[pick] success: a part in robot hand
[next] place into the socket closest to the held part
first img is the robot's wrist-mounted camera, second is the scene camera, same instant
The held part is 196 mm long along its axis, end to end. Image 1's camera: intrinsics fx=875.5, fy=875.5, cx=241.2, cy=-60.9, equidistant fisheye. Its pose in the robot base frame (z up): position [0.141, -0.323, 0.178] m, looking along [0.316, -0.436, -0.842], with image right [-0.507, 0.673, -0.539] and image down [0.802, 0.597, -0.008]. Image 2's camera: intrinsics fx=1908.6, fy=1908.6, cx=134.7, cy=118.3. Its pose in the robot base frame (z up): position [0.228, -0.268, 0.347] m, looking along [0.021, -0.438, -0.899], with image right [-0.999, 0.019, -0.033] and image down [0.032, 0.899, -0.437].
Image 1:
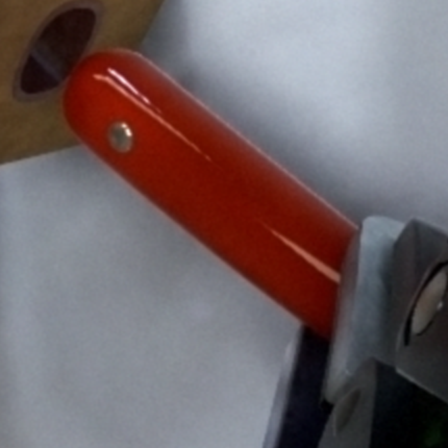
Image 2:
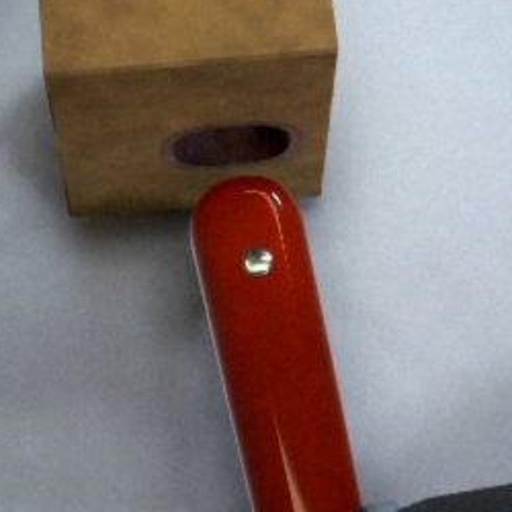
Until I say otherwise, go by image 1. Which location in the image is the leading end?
(80, 73)
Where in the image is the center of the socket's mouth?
(58, 51)
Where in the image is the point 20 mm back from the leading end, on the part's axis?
(161, 141)
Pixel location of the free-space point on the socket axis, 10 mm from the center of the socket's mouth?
(93, 88)
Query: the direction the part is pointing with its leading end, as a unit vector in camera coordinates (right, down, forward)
[-0.74, -0.47, 0.49]
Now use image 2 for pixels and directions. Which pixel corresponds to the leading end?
(235, 181)
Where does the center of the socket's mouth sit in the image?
(231, 146)
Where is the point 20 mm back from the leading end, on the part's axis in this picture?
(261, 297)
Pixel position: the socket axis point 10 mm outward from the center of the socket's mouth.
(237, 203)
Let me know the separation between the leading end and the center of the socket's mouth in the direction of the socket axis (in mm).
6.1
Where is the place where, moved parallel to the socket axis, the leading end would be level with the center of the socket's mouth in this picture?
(231, 146)
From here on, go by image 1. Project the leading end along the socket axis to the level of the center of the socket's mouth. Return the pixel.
(58, 51)
